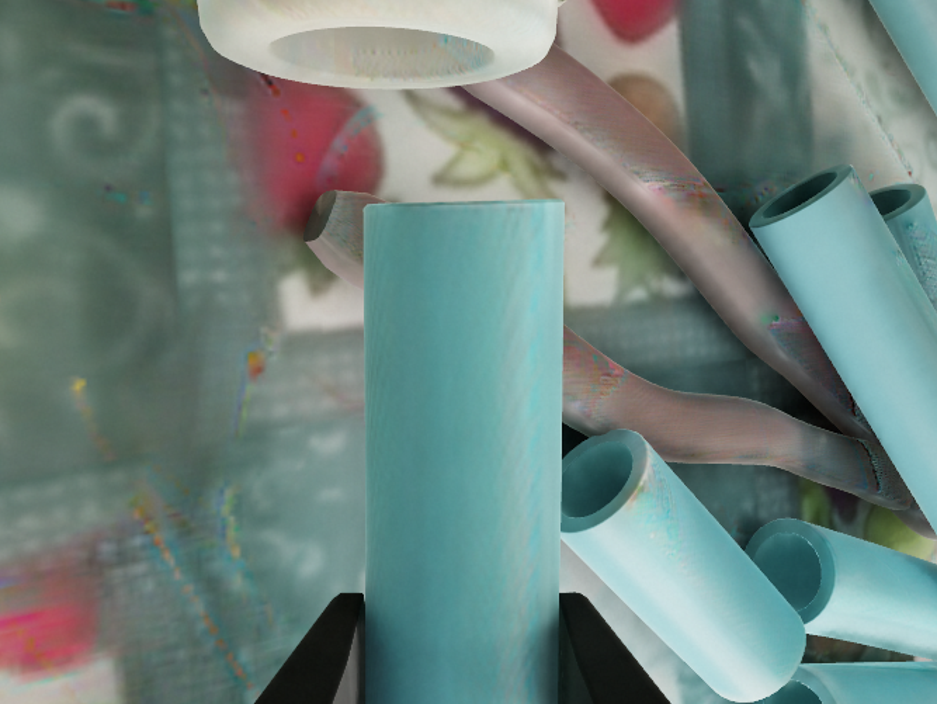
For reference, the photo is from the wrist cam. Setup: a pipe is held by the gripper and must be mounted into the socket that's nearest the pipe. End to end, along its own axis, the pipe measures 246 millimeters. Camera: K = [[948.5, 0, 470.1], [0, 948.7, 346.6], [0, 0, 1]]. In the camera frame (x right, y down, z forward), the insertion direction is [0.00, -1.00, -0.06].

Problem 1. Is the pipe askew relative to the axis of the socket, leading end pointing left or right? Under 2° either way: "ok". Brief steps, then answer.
Leading end at (463, 196)
50 mm back along its center line: (461, 656)
If it were straight, that would be at (464, 665)
The difference has a component of 1.6 px left
At about 9.19 px/mm, that's 1.6 / 9.19 = 0.2 mm
Its tail end leans asin(0.2 / 50) = 0° that way
=> ok
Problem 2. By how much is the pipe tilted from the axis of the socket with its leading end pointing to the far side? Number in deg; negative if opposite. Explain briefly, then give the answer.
If it were straight, the pipe would be seen about 84° from end-on
It's seen about 87° from end-on
Its tail end leans 87 - 84 = 3° to the far side, so its leading end points to the near side
=> -3
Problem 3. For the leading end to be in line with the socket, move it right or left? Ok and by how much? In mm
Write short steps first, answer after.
Leading end at (463, 196), socket at (382, 56)
Gap along the axis ≈ 13.9 mm
Pushed straight in, it lands at (463, 61)
Its miss has a component of 81.6 px right
Scale that way ≈ 9.77 px/mm
Offset = 81.6 / 9.77 = 8.4 mm
=> 8.4 mm left
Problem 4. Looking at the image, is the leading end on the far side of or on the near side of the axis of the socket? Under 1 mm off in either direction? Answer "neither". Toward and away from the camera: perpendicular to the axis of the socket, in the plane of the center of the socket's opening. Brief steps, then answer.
Leading end at (463, 196), socket at (382, 56)
Gap along the axis ≈ 13.9 mm
Pushed straight in, it lands at (463, 61)
Its miss has a component of 3.6 px to the far side
Scale that way ≈ 2.37 px/mm
Offset = 3.6 / 2.37 = 1.5 mm
=> Far side
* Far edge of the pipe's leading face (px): (460, 201)
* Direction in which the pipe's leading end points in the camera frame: [0.01, -0.99, -0.11]
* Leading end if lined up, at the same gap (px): (383, 195)
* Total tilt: 3°
